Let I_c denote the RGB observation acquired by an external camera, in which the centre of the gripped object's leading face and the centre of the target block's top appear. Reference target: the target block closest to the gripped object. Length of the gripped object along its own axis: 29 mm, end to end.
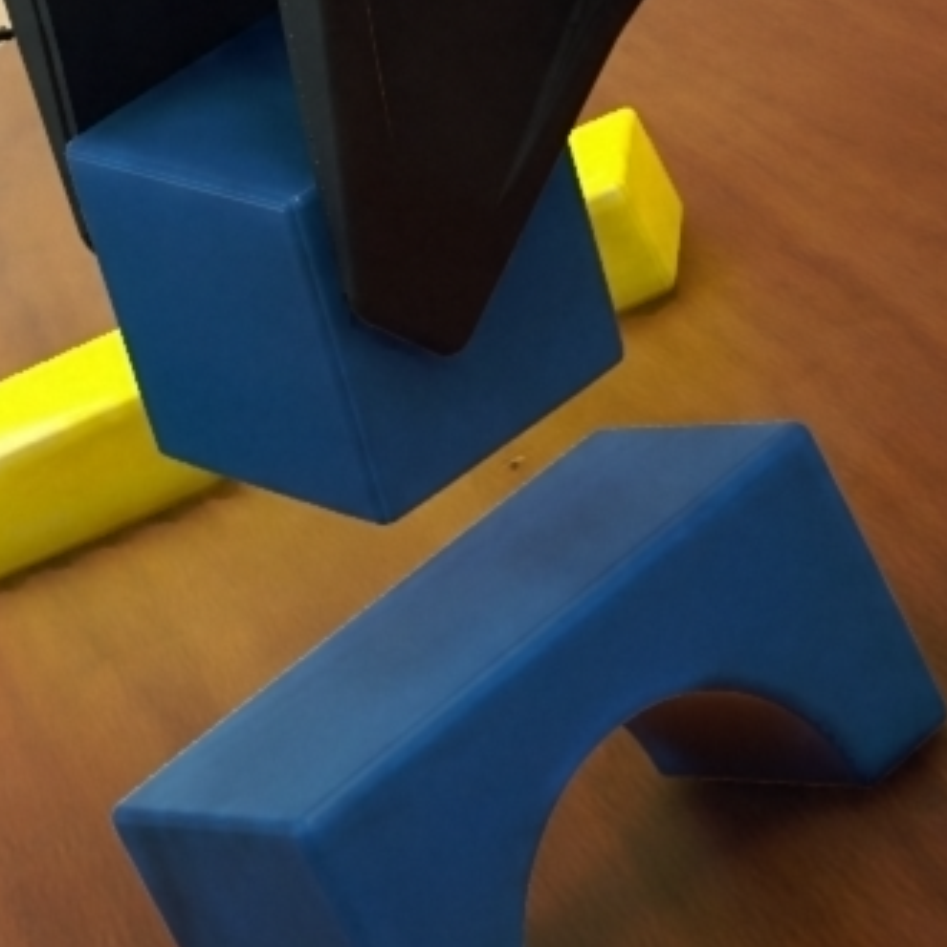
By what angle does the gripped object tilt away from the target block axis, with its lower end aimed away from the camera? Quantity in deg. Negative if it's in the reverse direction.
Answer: +12

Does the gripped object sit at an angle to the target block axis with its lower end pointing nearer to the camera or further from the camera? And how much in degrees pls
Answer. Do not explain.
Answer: 12° further

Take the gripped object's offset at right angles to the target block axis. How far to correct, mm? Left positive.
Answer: 2.9 mm

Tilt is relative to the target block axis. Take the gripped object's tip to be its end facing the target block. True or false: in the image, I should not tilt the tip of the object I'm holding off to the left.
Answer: True

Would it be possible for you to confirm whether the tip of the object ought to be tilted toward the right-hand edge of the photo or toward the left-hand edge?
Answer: It ought to be tilted toward the right-hand edge.

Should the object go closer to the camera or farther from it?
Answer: Closer

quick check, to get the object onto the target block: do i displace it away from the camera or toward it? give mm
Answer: toward the camera, 2.7 mm

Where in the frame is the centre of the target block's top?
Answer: (456, 610)

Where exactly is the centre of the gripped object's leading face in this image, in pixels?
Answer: (392, 408)

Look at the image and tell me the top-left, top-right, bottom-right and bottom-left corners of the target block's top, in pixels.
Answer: (97, 811), (595, 422), (810, 412), (298, 825)

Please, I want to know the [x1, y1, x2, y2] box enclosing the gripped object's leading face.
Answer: [152, 293, 636, 534]

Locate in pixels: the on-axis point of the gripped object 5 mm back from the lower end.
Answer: (376, 355)

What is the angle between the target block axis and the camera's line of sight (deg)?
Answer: 71

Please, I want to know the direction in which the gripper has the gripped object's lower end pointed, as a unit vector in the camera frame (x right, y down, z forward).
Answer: [0.27, 0.88, 0.39]

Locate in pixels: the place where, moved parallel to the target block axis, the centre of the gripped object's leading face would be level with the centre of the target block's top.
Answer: (483, 585)

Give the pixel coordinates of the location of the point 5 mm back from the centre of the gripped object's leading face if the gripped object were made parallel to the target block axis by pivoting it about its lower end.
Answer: (364, 355)
